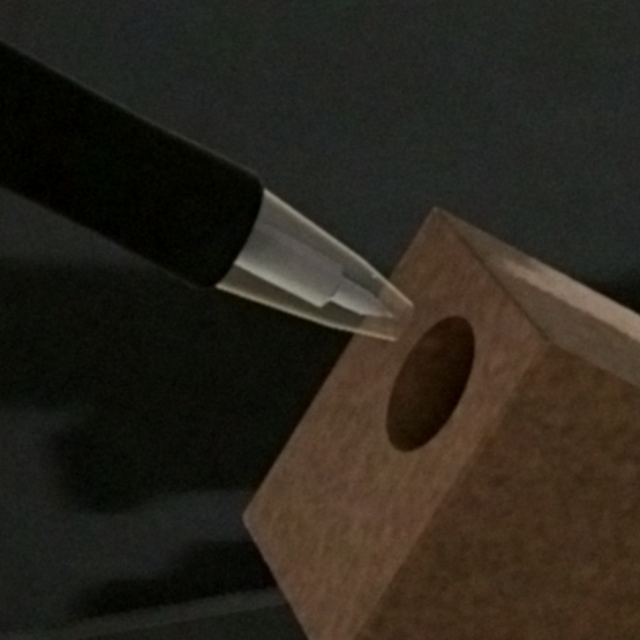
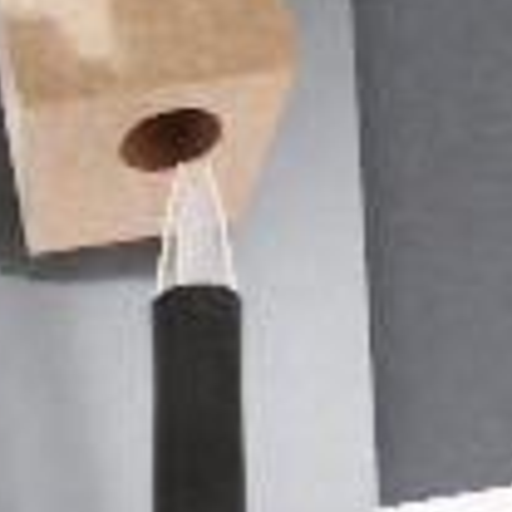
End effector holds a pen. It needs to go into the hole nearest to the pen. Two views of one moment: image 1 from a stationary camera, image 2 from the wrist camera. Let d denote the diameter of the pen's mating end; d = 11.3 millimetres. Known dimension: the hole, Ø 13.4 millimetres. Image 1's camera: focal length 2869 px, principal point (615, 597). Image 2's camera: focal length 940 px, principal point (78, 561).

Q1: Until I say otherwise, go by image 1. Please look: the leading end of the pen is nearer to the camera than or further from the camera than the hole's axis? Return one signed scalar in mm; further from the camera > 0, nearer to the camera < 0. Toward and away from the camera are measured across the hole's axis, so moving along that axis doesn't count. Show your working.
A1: Image 1: leading end at (403, 322), hole at (430, 383)
Image 2: leading end at (193, 166), hole at (170, 141)
Let g be the gap along the axis, d the offset away from image 1's camera, and s the offset downward in image 1
s ≈ -3.9 mm
In image 1 it looks 4.5 mm out along the axis: 0.89 g + 0.45 d = 4.5
In image 2 it looks 2.2 mm across the axis (right is positive): -1.0 d = 2.2
Solving: g = 6.2 mm, d = -2.2 mm
=> -2.2
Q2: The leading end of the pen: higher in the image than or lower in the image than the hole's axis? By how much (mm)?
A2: higher, 3.9 mm
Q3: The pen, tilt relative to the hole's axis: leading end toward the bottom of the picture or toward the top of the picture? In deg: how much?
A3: down, 1°
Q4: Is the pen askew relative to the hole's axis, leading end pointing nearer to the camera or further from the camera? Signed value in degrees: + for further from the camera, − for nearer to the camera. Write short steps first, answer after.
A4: If it were straight, the pen would be seen about 64° from end-on
It's seen about 74° from end-on
Its tail end leans 74 - 64 = 10° further from the camera, so its leading end points nearer to the camera
=> -10
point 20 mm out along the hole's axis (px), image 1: (245, 292)
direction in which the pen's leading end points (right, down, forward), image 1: [0.83, 0.41, 0.38]
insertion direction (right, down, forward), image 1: [0.77, 0.36, 0.53]
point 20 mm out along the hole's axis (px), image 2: (199, 289)
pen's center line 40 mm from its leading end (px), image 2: (199, 489)
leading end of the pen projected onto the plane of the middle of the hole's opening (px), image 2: (184, 119)
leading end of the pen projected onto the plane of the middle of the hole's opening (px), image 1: (458, 350)
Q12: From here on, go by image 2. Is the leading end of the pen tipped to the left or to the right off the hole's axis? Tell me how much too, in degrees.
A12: right, 10°
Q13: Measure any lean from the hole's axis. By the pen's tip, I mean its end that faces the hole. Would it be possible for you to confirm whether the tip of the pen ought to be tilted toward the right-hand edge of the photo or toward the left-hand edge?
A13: It ought to be tilted toward the left-hand edge.
